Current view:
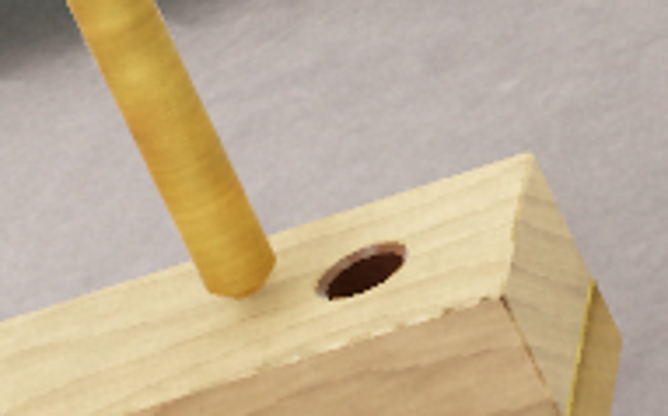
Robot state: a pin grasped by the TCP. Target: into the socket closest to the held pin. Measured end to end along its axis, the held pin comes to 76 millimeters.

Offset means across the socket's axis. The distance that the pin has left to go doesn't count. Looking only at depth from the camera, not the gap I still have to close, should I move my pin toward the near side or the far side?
Toward the near side.

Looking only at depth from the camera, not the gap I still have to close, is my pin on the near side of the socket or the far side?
It's on the far side.

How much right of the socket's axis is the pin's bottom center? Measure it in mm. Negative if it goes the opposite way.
-8

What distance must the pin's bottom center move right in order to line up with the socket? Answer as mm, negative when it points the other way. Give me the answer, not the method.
8

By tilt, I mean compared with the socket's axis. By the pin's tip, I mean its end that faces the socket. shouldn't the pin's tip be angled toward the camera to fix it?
yes
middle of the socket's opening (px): (361, 269)
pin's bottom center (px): (247, 286)
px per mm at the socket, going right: 13.1
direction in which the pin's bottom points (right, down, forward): [0.41, 0.80, 0.45]
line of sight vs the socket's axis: 65.1°
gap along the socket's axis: 2 mm
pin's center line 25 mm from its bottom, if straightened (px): (110, 16)
